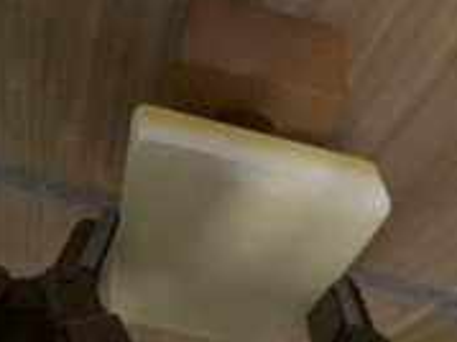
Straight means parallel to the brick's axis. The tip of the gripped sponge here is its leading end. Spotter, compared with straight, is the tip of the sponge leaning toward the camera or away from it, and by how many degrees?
Away from the camera, 3°
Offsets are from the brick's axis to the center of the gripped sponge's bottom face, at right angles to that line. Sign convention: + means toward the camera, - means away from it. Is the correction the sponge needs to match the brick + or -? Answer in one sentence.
The correction is +.
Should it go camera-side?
Yes.
